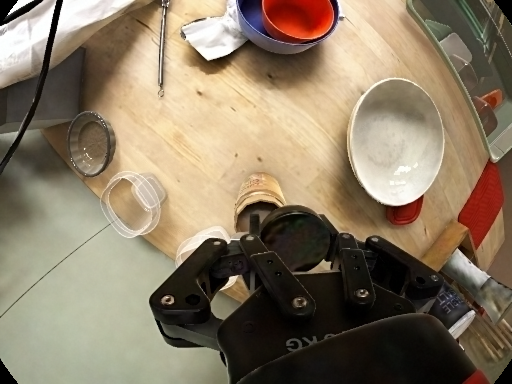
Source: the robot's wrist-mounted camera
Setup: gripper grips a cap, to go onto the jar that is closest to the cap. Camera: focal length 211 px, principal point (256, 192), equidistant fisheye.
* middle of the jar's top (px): (262, 225)
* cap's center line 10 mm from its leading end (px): (294, 243)
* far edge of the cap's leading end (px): (296, 262)
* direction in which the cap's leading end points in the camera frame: [0.00, -0.29, 0.96]
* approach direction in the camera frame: [-0.01, -0.29, 0.96]
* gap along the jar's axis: 1.5 cm
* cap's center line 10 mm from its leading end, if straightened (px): (294, 243)
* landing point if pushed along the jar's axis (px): (288, 226)
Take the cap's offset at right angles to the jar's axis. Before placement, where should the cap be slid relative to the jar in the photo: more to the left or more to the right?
It should be slid more to the left.
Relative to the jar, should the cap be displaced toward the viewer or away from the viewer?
Toward the viewer
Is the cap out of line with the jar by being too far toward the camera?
No
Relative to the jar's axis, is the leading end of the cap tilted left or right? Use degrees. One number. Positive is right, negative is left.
1
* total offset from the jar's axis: 2.1 cm
